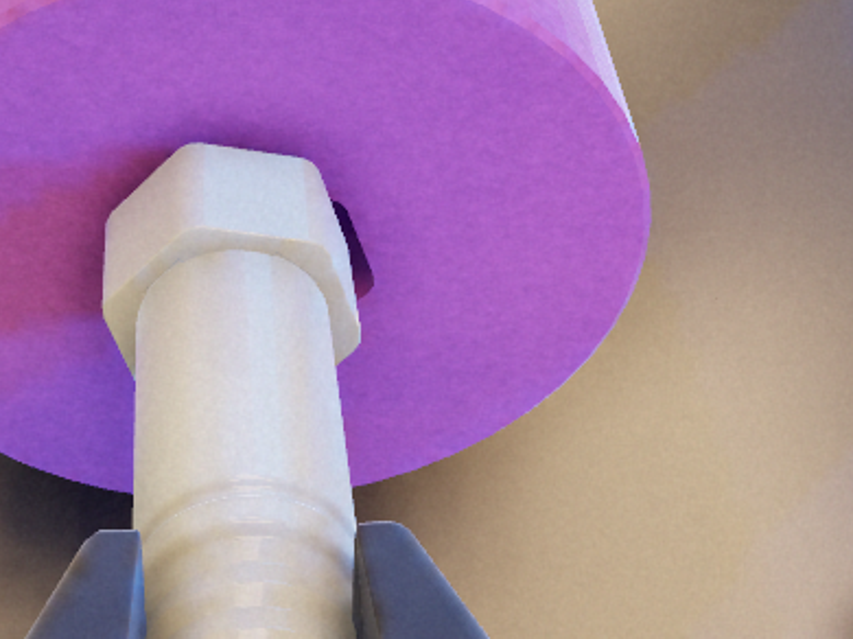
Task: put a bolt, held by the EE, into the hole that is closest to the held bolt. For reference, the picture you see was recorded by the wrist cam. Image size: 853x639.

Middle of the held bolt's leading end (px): x=228, y=237

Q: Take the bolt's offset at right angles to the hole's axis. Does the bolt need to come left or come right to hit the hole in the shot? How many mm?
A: Right, 1.6 mm

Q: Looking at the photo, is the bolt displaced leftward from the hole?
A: Yes
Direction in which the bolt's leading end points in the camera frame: [-0.04, -0.51, 0.86]

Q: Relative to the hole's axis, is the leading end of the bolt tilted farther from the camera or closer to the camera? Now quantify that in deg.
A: Farther, 9 deg
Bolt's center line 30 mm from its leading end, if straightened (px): x=244, y=555
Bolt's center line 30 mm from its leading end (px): x=243, y=512
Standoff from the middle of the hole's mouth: 3.0 mm

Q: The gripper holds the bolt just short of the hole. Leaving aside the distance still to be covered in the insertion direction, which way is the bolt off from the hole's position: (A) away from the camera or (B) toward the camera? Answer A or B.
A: B

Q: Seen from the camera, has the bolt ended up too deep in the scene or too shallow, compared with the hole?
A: Too shallow
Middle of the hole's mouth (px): x=249, y=272
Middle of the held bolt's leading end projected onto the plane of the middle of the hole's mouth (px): x=226, y=211
